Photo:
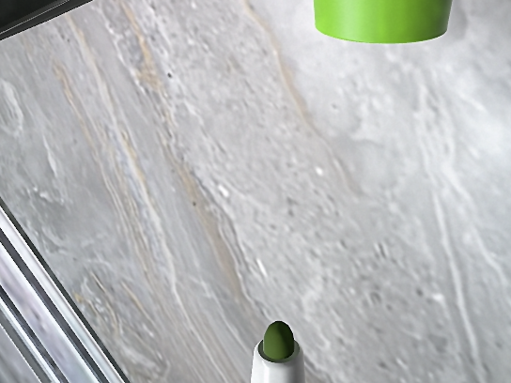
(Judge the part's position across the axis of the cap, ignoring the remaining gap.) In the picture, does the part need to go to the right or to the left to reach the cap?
It needs to go to the right.

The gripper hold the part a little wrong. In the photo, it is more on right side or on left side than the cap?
Left side

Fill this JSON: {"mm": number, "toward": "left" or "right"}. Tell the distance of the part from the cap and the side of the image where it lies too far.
{"mm": 7.6, "toward": "left"}

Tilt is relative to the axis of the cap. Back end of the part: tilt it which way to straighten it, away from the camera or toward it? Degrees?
Toward the camera, 2°

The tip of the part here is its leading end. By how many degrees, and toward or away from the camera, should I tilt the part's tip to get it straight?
2 degrees, away from the camera.

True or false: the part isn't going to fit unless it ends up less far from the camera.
False

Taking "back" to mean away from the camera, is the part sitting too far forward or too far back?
too far forward

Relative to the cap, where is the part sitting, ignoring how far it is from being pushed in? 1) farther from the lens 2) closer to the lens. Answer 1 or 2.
2
